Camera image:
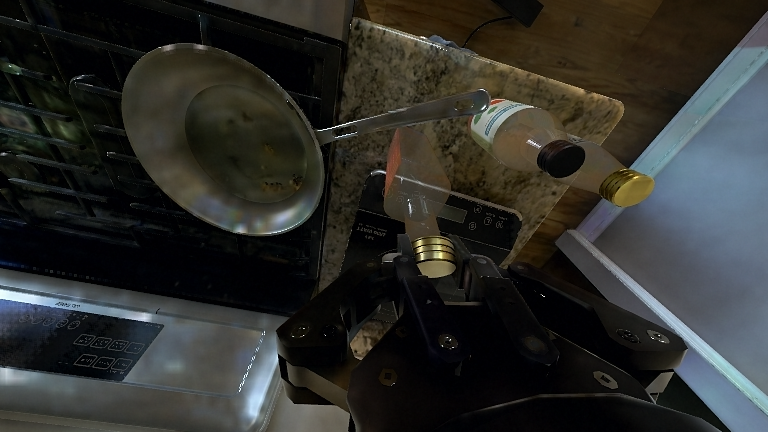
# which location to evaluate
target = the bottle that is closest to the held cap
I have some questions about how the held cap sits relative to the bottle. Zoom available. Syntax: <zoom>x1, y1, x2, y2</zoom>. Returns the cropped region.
<zoom>380, 210, 480, 310</zoom>
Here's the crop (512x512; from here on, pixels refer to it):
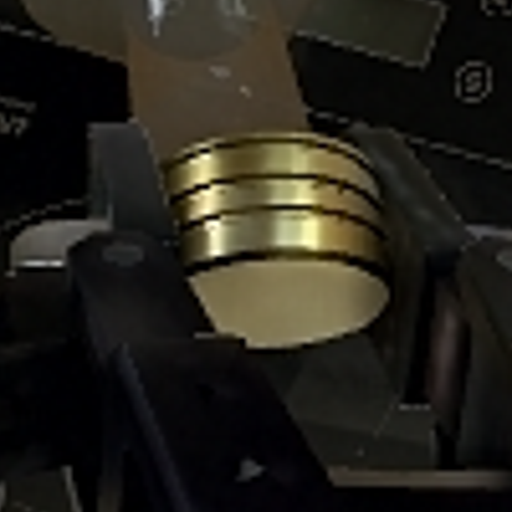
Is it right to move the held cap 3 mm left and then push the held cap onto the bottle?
No. Swing the held cap's rear end 3.7° right and 21.5° to the near side, pivoting on its leading end. Then make that move, and slide it straight on.
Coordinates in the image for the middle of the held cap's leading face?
(256, 188)
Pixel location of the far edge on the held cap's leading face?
(267, 237)
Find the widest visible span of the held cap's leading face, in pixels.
235
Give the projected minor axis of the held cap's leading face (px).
107
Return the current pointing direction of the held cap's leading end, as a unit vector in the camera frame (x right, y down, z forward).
[0.01, -0.82, 0.58]
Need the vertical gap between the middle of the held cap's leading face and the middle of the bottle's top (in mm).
6
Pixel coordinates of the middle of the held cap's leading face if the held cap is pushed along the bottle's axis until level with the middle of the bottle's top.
(250, 161)
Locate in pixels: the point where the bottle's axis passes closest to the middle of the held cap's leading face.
(229, 191)
